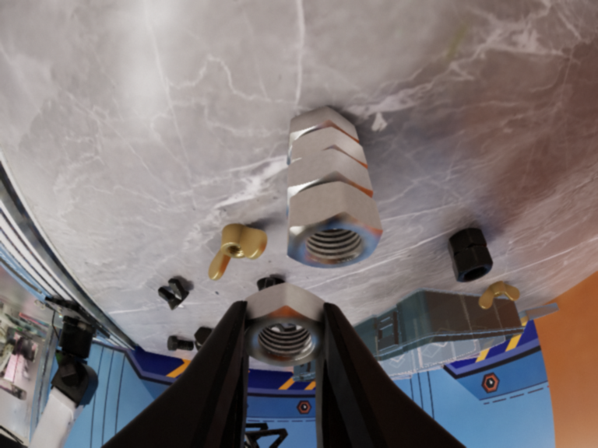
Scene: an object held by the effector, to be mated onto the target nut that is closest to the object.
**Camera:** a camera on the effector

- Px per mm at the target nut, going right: 3.9
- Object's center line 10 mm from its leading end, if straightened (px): [284, 346]
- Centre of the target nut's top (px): [333, 248]
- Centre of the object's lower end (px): [284, 314]

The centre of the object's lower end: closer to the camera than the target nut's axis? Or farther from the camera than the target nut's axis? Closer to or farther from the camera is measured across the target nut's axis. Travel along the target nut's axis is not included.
Farther

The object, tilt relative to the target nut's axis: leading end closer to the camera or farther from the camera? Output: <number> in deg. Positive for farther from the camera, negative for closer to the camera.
27

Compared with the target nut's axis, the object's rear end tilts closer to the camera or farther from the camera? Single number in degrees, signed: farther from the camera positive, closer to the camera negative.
-27
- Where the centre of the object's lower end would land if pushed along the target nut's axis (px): [285, 282]

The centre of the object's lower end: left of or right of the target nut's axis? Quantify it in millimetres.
Left, 14 mm

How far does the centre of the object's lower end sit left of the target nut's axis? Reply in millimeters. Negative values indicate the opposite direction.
14

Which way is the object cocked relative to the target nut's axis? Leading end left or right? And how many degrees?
Left, 2°

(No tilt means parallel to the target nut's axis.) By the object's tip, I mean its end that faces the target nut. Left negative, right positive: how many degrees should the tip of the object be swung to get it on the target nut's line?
2°
